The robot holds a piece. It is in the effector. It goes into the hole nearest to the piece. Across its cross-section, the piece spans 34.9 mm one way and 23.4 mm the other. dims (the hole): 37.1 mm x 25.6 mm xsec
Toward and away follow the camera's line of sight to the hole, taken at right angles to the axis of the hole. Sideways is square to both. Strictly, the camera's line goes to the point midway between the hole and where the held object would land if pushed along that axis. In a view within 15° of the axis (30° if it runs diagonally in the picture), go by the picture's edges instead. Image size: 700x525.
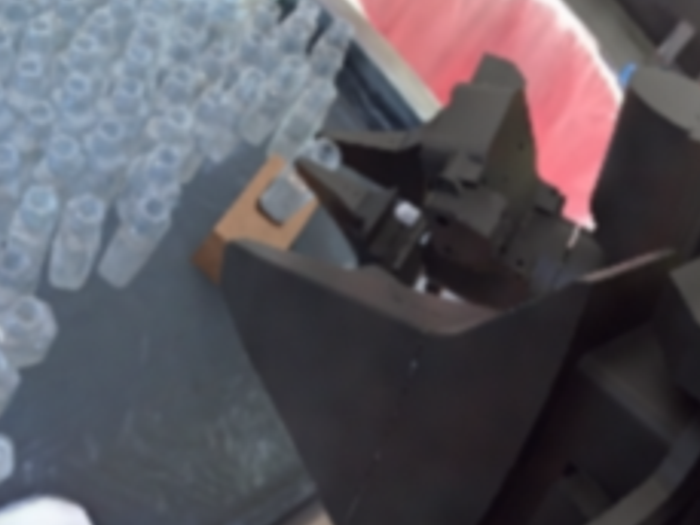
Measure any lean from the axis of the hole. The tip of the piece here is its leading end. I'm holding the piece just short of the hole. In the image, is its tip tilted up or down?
Up
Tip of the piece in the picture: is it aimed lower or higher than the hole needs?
higher
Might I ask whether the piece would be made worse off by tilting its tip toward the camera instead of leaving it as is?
No
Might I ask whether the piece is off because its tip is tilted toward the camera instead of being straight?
No
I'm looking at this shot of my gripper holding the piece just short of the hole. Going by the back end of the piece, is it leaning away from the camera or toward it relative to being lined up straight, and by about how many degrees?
Toward the camera, 16°
